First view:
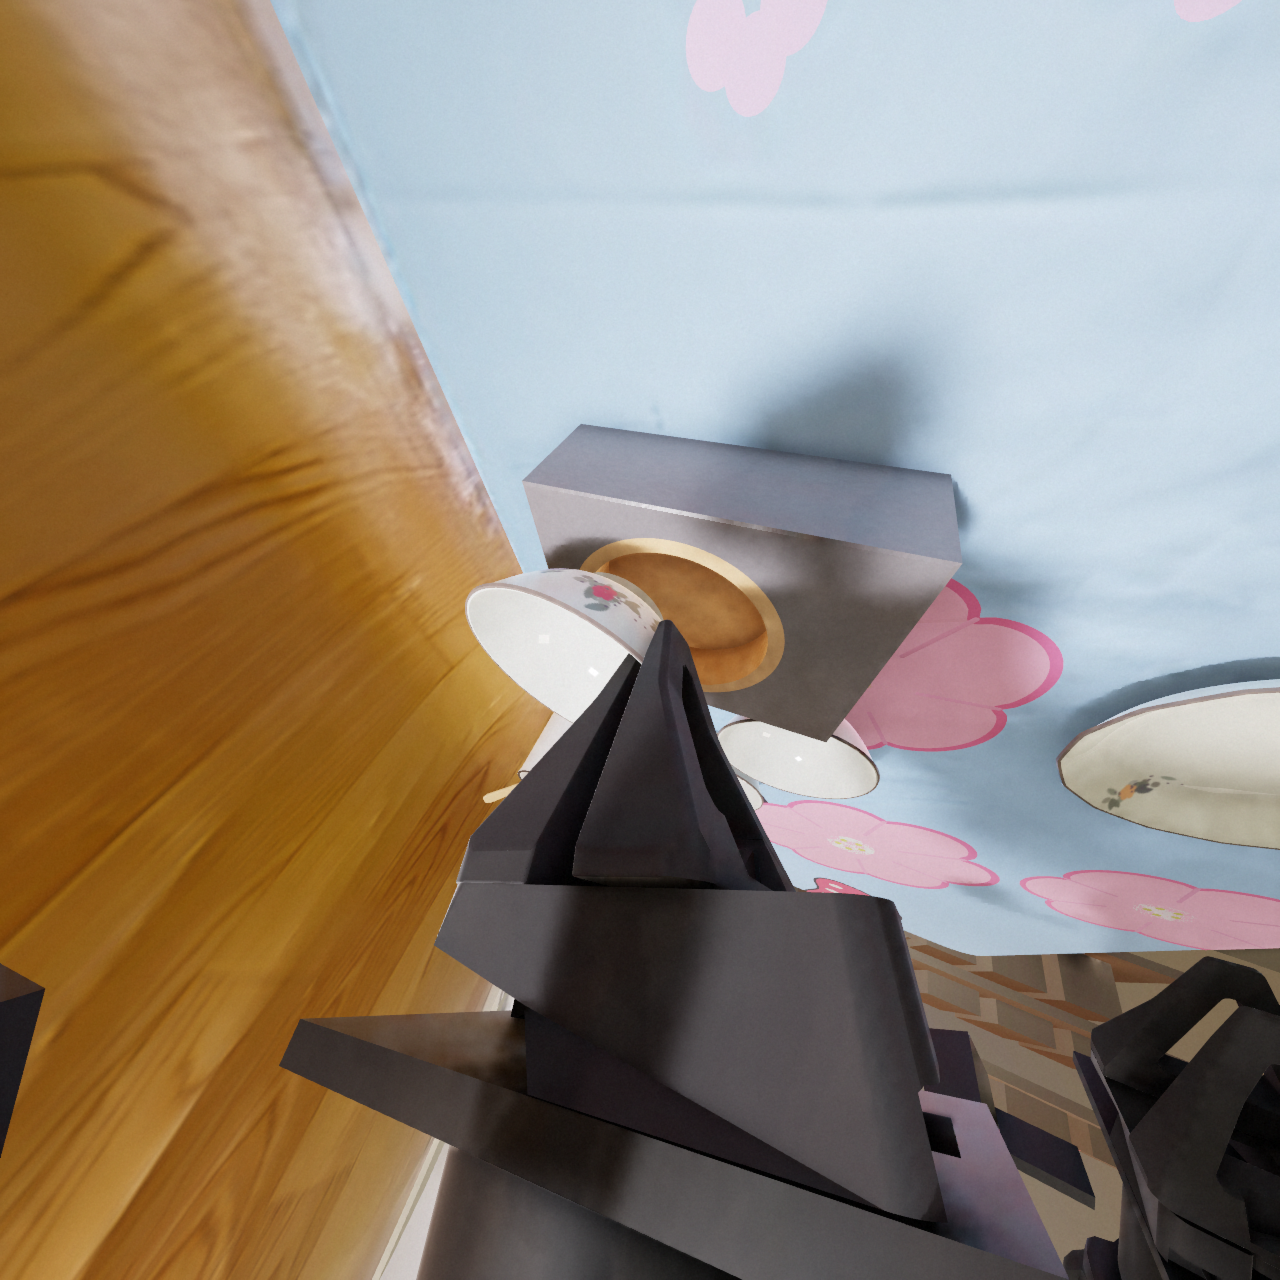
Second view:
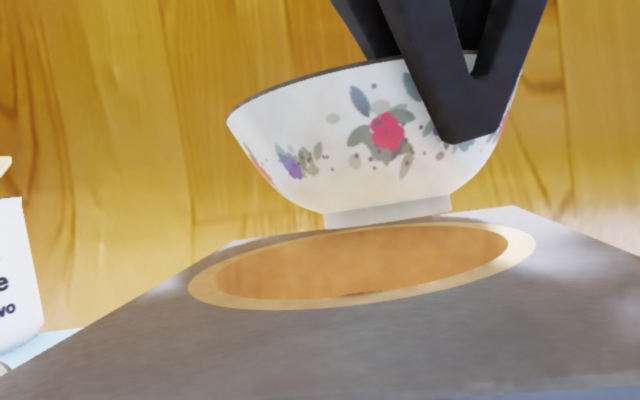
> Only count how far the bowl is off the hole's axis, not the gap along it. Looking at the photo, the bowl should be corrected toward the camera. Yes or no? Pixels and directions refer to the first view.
No

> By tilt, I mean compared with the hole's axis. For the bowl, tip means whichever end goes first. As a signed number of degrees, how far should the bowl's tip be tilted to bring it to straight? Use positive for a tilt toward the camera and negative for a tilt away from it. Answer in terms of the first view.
-3°

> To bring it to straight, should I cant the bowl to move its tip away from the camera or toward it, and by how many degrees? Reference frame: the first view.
Tip away from the camera, 3°

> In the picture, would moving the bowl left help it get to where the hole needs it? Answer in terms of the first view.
No

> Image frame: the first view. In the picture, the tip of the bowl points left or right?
right

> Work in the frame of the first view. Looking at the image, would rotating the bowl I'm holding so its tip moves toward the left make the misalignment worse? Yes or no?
No

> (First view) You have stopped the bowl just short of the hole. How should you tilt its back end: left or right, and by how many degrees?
Right, 5°
